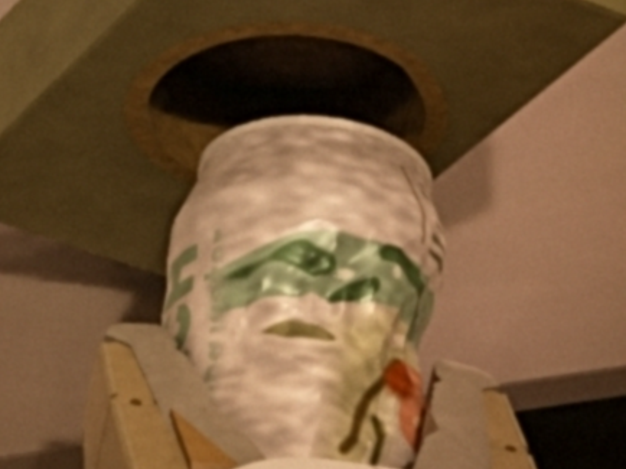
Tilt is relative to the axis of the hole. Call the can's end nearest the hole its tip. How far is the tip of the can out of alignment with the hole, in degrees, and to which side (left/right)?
4 degrees, right

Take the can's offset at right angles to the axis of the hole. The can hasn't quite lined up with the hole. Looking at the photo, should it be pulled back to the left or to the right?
It should be pulled back to the left.

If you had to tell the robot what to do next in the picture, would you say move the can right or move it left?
I'd say move it left.

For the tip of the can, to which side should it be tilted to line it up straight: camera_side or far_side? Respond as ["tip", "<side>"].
["tip", "far_side"]

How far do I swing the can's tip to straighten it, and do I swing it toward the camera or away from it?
3°, away from the camera

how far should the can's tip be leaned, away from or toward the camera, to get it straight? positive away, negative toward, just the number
+3°

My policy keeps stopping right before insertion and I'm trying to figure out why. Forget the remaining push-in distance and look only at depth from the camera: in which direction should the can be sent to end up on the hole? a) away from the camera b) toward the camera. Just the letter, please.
b

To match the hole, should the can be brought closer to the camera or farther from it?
Closer

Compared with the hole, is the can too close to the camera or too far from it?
Too far
